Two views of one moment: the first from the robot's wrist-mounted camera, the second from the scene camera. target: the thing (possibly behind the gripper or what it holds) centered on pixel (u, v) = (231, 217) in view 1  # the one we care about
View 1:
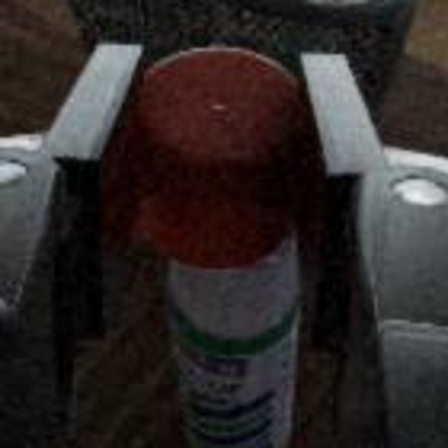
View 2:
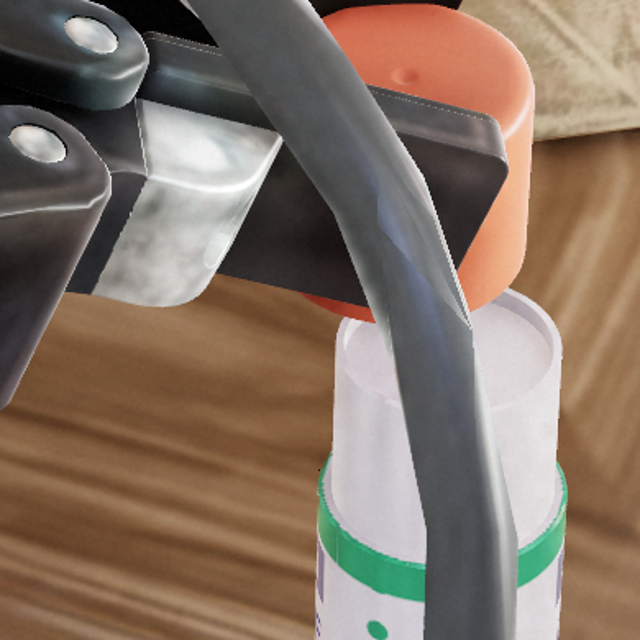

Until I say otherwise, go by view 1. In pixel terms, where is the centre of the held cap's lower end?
(215, 198)
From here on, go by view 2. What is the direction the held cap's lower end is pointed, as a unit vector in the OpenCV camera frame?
[-0.08, 0.73, 0.67]
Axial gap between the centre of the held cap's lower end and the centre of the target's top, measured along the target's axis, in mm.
12.2 mm
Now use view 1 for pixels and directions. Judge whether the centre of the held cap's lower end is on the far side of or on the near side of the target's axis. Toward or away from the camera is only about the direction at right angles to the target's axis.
Near side
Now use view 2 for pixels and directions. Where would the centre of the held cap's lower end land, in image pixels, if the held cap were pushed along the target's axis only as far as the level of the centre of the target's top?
(393, 335)
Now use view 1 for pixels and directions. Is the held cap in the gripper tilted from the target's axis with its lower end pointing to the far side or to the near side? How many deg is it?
0°
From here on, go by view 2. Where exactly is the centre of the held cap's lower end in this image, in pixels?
(396, 241)
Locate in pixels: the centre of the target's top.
(449, 344)
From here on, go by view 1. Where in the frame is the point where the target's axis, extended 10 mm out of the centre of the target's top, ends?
(230, 180)
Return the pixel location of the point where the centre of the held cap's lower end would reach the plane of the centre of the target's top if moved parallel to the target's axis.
(217, 243)
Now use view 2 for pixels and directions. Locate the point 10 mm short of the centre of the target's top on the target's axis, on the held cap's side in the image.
(452, 267)
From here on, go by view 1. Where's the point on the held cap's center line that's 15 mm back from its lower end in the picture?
(218, 133)
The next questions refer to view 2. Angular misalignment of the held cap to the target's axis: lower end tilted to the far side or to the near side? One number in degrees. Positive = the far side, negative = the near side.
3
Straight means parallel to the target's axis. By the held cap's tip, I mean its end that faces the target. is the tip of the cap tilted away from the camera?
yes
